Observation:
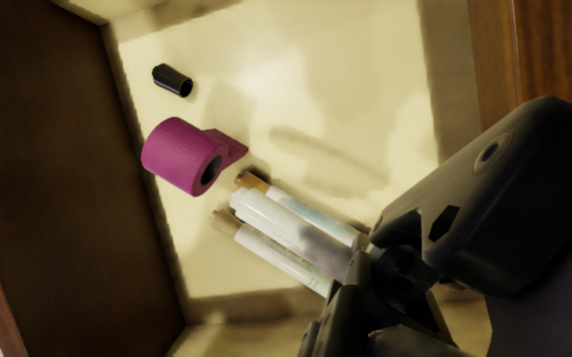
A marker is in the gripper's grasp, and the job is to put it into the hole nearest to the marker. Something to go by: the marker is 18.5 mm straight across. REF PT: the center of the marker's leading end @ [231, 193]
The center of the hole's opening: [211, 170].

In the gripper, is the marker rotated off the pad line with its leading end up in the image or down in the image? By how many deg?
up, 1°
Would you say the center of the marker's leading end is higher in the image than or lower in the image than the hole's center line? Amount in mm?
lower, 5.3 mm
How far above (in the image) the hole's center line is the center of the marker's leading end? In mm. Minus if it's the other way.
-5.3
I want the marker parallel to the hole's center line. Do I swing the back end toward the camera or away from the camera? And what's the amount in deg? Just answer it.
away, 9°
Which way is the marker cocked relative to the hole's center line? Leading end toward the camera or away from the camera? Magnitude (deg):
away, 9°
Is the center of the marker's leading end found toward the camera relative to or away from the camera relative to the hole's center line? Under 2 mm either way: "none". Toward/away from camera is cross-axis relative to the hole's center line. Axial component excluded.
toward
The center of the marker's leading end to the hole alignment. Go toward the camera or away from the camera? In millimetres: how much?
away, 9.2 mm
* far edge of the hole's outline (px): [215, 173]
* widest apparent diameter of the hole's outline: 33 px
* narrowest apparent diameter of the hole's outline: 11 px
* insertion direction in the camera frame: [-0.87, -0.49, 0.06]
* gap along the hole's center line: 19.8 mm
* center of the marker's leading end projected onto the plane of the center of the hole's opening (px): [201, 175]
